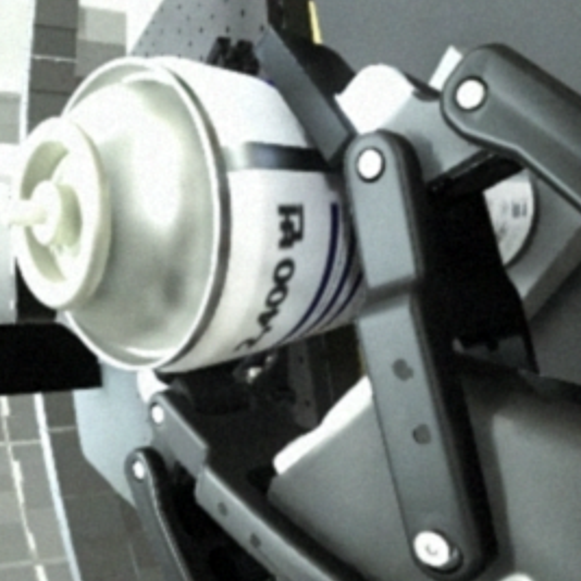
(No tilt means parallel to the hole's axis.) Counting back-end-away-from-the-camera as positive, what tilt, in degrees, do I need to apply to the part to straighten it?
21 degrees

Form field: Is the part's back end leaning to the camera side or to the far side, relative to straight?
The back end leans 21° to the camera side.

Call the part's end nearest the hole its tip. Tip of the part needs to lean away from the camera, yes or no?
No
